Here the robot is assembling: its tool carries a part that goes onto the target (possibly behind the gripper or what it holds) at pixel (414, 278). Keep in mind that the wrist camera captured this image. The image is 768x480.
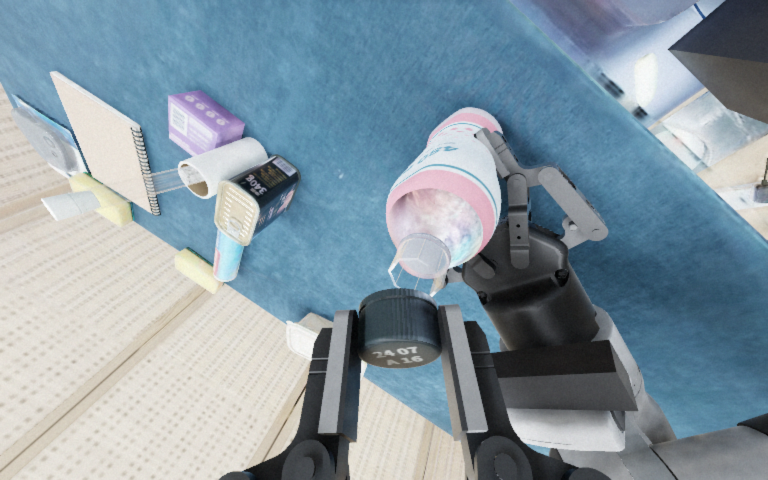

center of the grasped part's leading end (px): (397, 308)
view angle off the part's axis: 62.4°
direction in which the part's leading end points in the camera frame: [0.00, -0.74, 0.67]
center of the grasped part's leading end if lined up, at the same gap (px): (402, 311)
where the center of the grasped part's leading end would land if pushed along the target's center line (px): (410, 275)
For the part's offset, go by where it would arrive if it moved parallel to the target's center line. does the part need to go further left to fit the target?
no
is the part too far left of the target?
yes
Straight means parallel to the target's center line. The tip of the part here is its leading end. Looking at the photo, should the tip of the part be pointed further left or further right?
It should be pointed further right.
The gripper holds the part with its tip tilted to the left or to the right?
The tip is tilted to the left.
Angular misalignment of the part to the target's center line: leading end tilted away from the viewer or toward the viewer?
toward
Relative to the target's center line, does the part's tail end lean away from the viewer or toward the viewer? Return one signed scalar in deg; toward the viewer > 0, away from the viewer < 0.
-6.2
